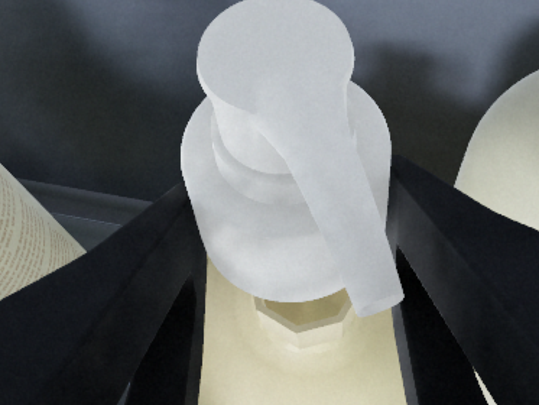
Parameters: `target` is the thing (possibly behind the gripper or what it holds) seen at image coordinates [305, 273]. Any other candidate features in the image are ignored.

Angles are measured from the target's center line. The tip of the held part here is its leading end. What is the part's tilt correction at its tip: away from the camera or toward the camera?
The tip needs 7° away from the camera.
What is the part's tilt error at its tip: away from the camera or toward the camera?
The tip is off by 7° toward the camera.
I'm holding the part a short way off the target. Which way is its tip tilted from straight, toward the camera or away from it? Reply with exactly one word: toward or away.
toward
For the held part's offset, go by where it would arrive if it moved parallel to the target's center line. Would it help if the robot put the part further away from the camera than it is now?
Yes
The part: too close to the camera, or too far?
Too close
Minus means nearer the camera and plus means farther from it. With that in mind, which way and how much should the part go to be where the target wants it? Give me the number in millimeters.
+0.9 mm
